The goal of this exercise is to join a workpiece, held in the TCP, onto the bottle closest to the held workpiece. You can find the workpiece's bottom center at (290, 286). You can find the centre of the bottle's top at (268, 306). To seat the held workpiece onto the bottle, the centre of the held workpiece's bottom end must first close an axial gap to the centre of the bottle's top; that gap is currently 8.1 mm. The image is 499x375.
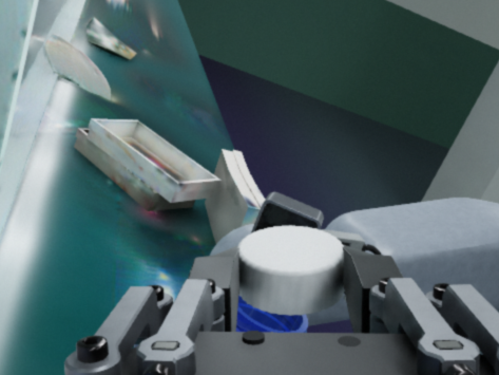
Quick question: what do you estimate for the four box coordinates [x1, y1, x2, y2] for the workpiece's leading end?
[237, 262, 344, 315]

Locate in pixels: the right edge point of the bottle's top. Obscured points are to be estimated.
(308, 327)

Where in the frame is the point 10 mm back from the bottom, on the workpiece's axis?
(290, 260)

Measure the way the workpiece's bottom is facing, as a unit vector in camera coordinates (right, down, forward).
[0.02, 0.95, 0.32]

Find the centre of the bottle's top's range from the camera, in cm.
23.3 cm

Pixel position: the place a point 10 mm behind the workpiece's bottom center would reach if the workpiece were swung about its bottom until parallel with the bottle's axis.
(302, 262)

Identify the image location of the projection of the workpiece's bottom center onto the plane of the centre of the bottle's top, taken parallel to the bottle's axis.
(281, 305)

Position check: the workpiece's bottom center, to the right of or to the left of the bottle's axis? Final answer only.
right

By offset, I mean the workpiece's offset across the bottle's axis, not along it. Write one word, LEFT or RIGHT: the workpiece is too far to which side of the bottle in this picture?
RIGHT

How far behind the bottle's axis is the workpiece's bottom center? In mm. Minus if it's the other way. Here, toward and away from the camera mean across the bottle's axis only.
+4

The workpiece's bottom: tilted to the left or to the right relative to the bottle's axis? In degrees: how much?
right, 23°
